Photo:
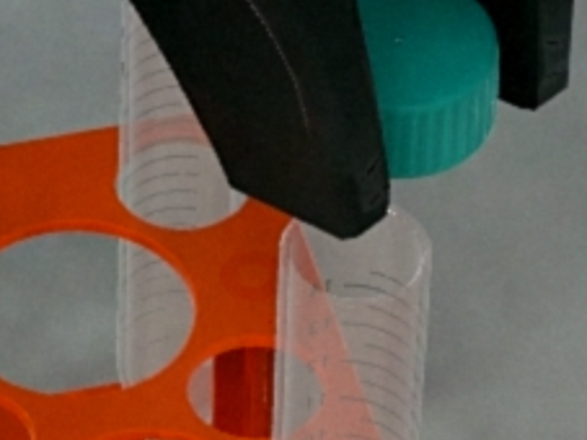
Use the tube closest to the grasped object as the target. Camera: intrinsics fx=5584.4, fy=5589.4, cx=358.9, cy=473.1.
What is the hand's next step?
Move the grasped object 3.5 mm left and 0.9 mm toward the camera. Then slide it straight on.
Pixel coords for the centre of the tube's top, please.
(355, 250)
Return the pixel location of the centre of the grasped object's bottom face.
(395, 108)
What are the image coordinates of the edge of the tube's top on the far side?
(358, 196)
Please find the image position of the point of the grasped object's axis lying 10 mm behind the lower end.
(398, 41)
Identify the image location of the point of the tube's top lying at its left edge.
(278, 246)
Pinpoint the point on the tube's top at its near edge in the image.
(352, 306)
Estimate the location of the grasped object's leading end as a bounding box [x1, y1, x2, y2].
[295, 37, 496, 180]
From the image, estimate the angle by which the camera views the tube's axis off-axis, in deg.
44.4
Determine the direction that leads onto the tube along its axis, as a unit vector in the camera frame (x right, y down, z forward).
[-0.03, 0.67, 0.74]
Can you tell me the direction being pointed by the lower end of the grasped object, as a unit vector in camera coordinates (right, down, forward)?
[-0.03, 0.66, 0.76]
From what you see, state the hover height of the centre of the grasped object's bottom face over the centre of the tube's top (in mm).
21.0
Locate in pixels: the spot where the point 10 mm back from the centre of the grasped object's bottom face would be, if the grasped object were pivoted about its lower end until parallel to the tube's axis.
(399, 40)
